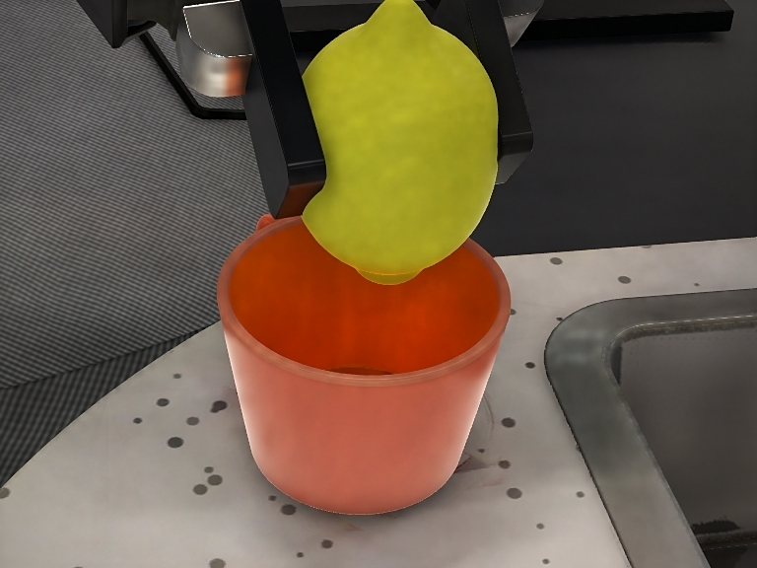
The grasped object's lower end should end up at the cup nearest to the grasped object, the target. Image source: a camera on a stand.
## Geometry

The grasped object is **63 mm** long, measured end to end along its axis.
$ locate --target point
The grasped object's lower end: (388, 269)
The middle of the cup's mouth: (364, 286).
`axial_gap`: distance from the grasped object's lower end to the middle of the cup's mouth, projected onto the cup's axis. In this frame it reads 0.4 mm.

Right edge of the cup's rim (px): (500, 294)
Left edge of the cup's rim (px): (228, 277)
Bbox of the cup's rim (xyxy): [228, 211, 500, 373]
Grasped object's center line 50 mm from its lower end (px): (398, 60)
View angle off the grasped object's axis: 47.6 deg
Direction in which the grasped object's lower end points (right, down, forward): [-0.03, 0.73, 0.68]
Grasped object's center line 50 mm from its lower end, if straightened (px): (403, 43)
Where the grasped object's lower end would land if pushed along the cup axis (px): (388, 270)
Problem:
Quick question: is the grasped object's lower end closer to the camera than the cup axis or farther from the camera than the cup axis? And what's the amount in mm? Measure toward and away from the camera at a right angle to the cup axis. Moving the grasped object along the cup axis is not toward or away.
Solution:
Farther, 5.7 mm
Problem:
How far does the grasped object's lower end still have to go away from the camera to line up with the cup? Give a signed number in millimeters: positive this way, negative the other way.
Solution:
-5.7
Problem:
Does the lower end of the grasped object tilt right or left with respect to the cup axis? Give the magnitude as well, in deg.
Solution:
Right, 1.0 deg
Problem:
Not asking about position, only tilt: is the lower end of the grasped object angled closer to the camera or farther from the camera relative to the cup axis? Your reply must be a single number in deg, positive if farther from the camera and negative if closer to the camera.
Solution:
6.8
